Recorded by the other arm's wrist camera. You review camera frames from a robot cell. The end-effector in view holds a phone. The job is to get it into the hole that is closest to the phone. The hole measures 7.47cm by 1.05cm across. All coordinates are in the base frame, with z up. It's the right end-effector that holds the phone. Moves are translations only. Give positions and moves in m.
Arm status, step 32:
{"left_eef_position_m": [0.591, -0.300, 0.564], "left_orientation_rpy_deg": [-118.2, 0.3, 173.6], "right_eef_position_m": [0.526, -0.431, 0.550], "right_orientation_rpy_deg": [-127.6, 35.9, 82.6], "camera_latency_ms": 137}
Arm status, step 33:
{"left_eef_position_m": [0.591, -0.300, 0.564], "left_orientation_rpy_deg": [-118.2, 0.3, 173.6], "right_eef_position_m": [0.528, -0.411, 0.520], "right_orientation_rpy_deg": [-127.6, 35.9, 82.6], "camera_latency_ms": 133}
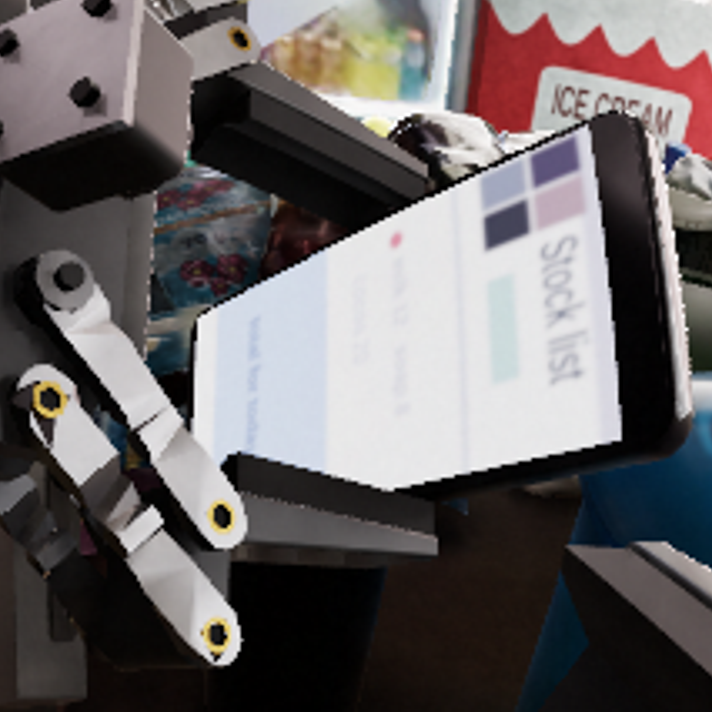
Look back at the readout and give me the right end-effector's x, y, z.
[0.528, -0.411, 0.520]

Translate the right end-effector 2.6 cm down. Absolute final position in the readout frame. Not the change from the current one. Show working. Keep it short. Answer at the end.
Now at [0.528, -0.411, 0.520]
Move by [0.000, 0.000, -0.026]
x: 0.528 + 0.000 = 0.528
y: -0.411 + 0.000 = -0.411
z: 0.520 - 0.026 = 0.494
So: [0.528, -0.411, 0.494]
